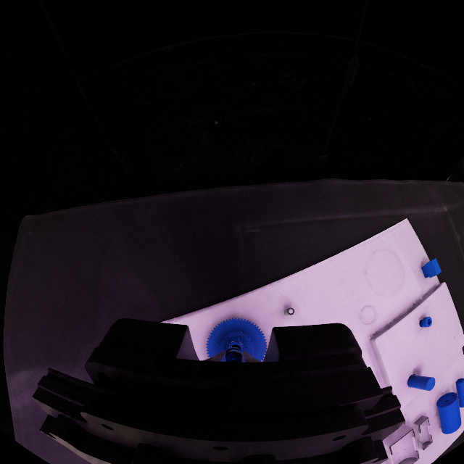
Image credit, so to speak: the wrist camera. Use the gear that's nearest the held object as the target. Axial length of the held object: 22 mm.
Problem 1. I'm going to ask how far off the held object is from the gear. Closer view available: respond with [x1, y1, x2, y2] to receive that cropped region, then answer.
[190, 320, 290, 420]
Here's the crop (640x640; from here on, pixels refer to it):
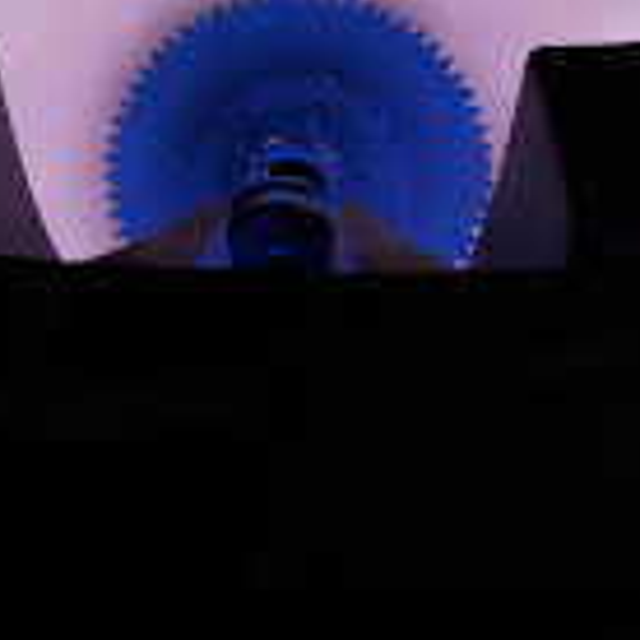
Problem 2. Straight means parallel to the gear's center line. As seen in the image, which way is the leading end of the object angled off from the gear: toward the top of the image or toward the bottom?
top
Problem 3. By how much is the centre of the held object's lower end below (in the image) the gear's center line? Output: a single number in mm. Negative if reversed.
2.1
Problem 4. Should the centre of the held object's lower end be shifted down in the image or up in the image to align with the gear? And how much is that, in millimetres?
up, 2.1 mm
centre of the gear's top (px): (289, 193)
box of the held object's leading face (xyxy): [219, 174, 344, 291]
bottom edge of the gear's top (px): (289, 246)
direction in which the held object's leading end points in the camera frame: [0.03, 0.34, 0.94]
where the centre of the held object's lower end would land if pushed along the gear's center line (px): (288, 207)
